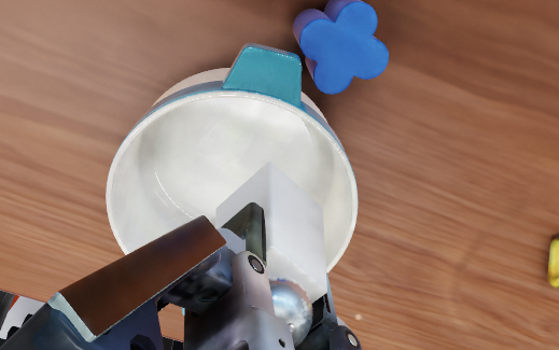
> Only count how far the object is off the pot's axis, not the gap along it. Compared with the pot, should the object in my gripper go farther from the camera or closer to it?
It should go farther from the camera.
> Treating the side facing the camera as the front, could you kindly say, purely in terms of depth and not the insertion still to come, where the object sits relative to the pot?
In front of it
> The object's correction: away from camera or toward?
Away from the camera.
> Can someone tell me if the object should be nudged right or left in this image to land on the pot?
It should be nudged left.
